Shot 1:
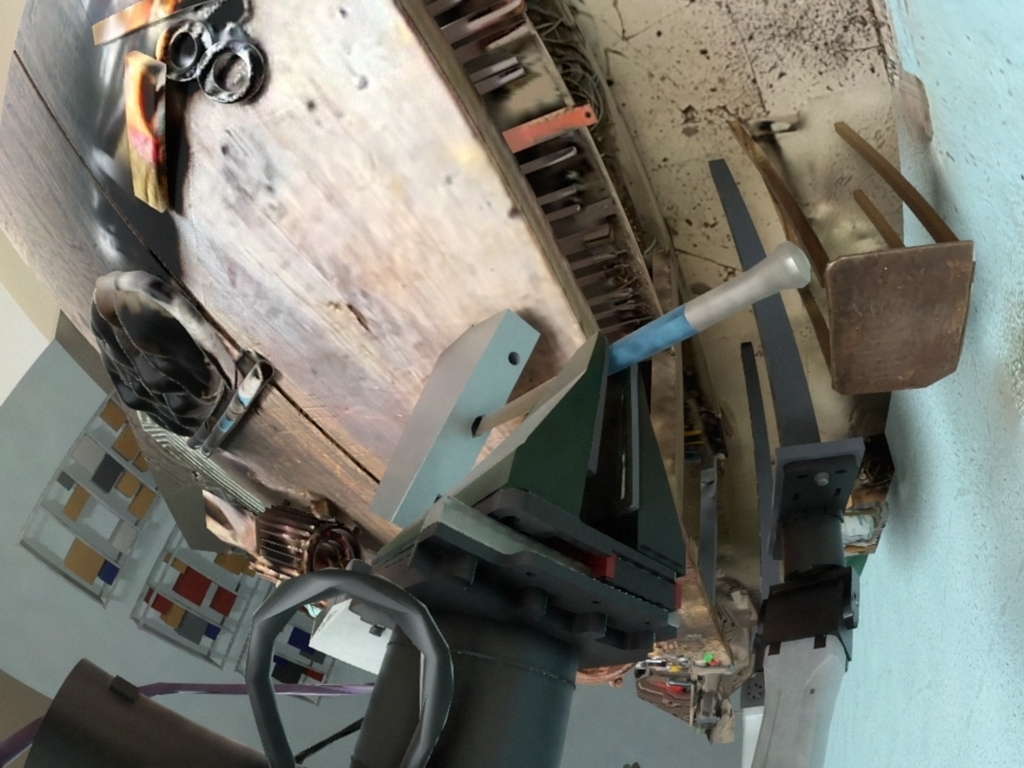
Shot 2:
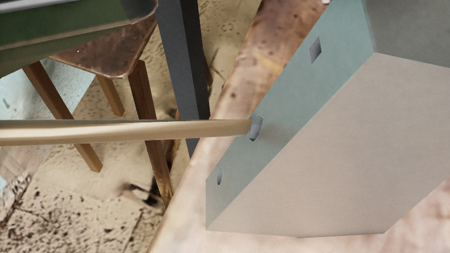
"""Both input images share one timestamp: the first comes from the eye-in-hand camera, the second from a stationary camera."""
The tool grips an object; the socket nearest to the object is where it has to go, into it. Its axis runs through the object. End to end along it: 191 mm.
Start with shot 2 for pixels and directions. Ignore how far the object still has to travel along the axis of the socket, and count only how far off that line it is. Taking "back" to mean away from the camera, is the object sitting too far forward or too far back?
too far forward

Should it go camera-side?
No.

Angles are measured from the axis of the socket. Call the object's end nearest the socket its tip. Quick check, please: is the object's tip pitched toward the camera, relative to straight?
Yes

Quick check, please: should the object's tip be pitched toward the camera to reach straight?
No

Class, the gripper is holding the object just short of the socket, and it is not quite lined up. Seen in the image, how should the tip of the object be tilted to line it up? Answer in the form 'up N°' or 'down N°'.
down 9°

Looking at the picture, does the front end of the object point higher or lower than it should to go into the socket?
higher
